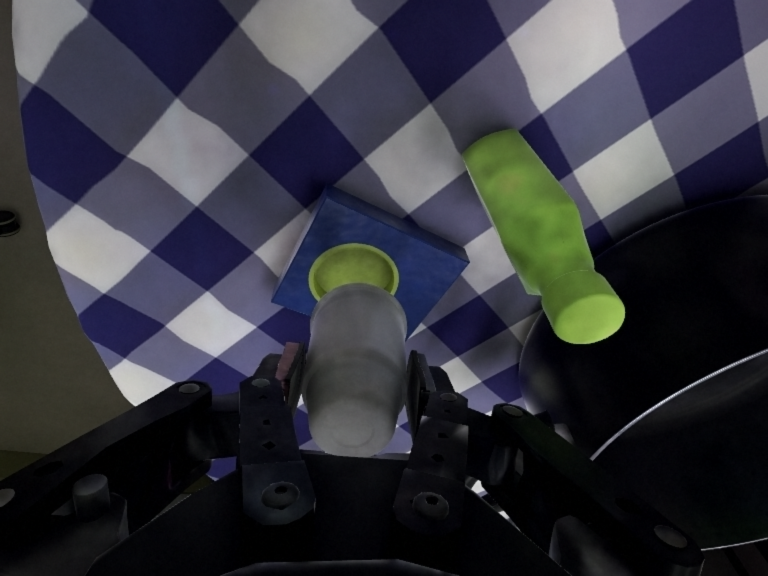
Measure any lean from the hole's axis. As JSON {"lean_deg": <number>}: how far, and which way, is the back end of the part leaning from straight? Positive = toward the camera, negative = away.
{"lean_deg": 15}
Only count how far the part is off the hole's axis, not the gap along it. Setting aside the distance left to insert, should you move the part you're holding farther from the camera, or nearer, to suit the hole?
Farther
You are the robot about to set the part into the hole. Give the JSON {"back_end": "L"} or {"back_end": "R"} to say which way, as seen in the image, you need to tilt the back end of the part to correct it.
{"back_end": "R"}
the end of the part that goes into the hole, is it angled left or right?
right
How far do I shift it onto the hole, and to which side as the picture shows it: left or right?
1.7 mm to the left
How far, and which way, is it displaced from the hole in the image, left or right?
1.7 mm right
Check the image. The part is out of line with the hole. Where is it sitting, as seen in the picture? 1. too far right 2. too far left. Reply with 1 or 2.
1
